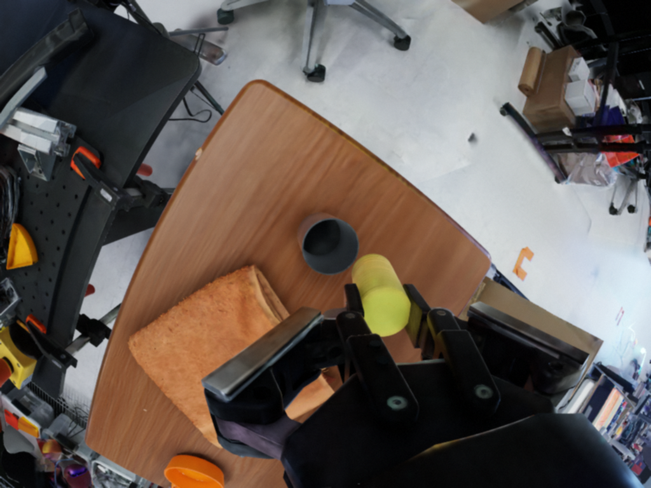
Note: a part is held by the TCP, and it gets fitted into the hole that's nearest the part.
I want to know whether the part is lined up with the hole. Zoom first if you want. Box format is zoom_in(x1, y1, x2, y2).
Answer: zoom_in(250, 160, 470, 380)
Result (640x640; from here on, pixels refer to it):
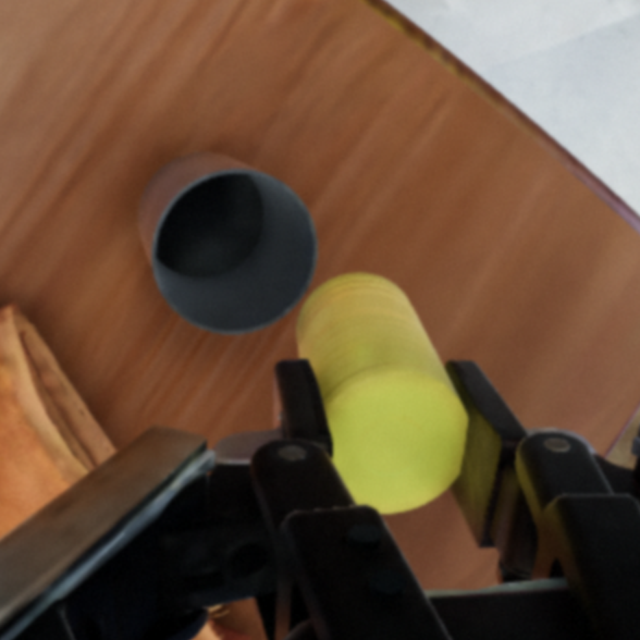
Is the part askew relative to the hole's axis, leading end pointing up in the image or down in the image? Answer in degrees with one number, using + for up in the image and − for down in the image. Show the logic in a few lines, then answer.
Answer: Leading end at [356, 329]
50 mm back along its center line: [385, 423]
If it were straight, that would be at [436, 401]
The difference has a component of 19.4 px down in the image
At about 4.84 px/mm, that's 19.4 / 4.84 = 4.0 mm
Its back end leans asin(4.0 / 50) = 5° that way, so its leading end points up in the image
=> +5
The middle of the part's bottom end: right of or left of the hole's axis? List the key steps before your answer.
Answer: Leading end at [356, 329], hole at [236, 253]
Gap along the axis ≈ 21.4 mm
Pushed straight in, it lands at [331, 307]
Its miss has a component of 96.4 px right
Scale that way ≈ 3.7 px/mm
Offset = 96.4 / 3.7 = 26.1 mm
=> Right
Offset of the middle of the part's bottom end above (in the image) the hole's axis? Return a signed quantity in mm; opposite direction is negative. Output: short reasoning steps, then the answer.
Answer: Leading end at [356, 329], hole at [236, 253]
Gap along the axis ≈ 21.4 mm
Pushed straight in, it lands at [331, 307]
Its miss has a component of 58.1 px down in the image
Scale that way ≈ 3.7 px/mm
Offset = 58.1 / 3.7 = 15.7 mm
=> -15.7
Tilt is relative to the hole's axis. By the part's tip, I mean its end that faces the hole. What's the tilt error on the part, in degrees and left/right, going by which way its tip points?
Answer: 11° right
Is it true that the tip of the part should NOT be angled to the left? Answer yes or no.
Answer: no
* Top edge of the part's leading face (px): [359, 272]
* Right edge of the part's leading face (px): [415, 330]
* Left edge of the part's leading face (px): [296, 328]
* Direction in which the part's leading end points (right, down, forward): [0.04, -0.26, 0.96]
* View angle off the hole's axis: 15 degrees
